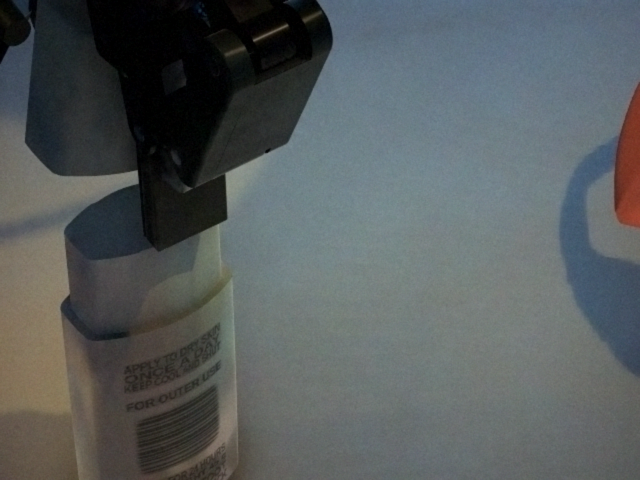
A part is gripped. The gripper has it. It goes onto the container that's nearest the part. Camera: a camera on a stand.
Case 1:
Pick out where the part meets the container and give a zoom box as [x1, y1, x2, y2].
[0, 0, 370, 370]
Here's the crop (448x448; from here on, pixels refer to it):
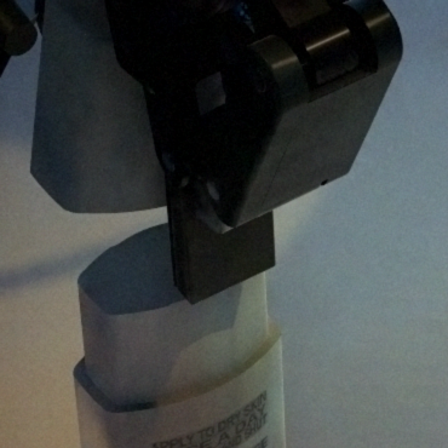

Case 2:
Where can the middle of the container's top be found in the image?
(172, 262)

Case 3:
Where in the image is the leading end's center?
(140, 164)

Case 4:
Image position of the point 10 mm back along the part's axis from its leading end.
(145, 125)

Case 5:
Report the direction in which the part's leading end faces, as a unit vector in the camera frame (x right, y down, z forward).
[-0.14, 0.78, 0.61]

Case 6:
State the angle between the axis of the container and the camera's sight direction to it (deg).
49

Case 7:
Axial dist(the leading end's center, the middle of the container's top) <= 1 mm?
no

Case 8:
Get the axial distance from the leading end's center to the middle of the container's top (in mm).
28

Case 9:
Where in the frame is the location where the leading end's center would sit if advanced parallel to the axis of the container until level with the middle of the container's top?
(148, 265)

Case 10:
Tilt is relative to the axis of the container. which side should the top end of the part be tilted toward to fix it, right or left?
left

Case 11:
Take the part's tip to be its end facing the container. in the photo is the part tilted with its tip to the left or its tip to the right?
left

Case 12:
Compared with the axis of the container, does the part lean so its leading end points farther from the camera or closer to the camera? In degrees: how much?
3° closer

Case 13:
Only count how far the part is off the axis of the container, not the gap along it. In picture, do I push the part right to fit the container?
Yes

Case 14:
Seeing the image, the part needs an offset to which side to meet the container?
The right
